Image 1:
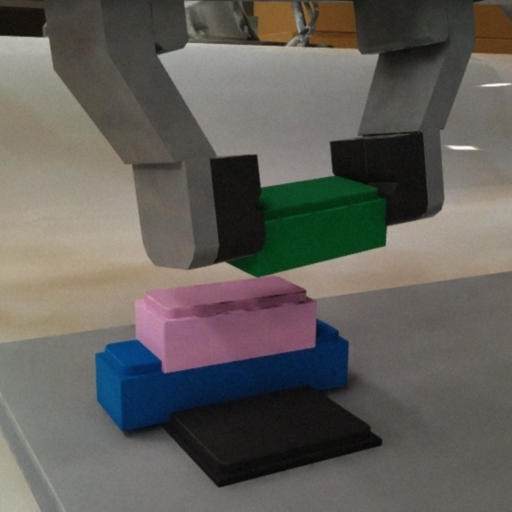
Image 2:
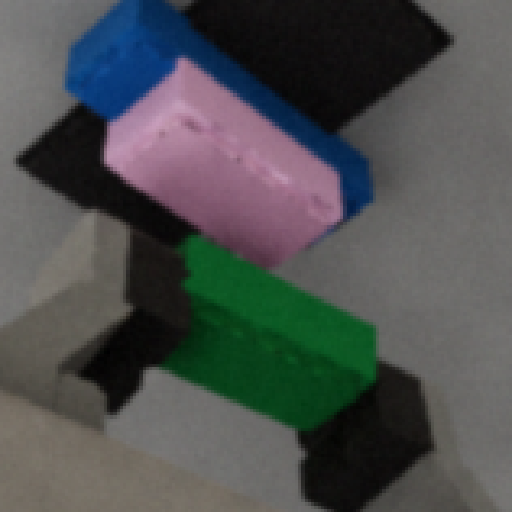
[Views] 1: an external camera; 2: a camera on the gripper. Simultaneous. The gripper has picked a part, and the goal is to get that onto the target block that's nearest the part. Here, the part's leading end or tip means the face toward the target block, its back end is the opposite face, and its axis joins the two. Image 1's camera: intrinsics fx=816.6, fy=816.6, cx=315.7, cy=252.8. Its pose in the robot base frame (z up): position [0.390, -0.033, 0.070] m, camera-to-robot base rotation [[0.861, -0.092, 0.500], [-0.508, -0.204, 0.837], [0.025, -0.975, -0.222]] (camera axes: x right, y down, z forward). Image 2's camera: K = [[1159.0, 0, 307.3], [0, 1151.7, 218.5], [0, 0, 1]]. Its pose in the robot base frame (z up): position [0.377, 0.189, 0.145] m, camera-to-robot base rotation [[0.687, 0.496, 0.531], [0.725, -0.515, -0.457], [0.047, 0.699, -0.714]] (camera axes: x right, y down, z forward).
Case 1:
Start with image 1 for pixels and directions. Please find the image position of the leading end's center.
[299, 249]
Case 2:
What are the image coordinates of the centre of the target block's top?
[226, 290]
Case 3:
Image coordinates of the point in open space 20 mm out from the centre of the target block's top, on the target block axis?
[226, 189]
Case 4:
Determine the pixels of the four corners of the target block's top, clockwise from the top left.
[140, 290], [277, 274], [310, 290], [166, 309]
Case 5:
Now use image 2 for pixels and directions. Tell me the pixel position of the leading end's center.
[255, 309]
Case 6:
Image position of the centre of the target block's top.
[227, 201]
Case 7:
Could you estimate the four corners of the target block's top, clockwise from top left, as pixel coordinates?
[111, 173], [181, 116], [335, 227], [266, 275]
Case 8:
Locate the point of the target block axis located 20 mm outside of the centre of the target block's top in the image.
[226, 308]
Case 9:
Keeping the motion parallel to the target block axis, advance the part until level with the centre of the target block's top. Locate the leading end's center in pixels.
[254, 266]
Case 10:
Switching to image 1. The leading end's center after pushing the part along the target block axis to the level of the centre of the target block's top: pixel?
[298, 292]
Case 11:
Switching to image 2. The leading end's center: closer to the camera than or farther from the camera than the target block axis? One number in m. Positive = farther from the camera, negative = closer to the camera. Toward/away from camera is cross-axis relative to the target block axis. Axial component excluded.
+0.0134
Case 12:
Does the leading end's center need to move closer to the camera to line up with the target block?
yes
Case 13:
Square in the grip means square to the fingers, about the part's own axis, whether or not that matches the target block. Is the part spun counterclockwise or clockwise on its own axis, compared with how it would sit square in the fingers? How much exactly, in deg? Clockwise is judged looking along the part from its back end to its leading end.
counterclockwise, 1°
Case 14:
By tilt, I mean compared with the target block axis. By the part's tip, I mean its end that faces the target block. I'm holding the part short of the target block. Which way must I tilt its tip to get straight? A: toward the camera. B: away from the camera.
B
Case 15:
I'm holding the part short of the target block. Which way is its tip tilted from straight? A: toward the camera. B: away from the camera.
A
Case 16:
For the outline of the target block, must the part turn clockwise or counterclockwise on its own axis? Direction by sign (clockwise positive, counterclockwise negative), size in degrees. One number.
+10
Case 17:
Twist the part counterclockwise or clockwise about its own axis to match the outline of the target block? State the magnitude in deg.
clockwise, 10°
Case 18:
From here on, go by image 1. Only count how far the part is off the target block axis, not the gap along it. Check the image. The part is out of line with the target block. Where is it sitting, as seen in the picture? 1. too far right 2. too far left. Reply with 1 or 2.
1
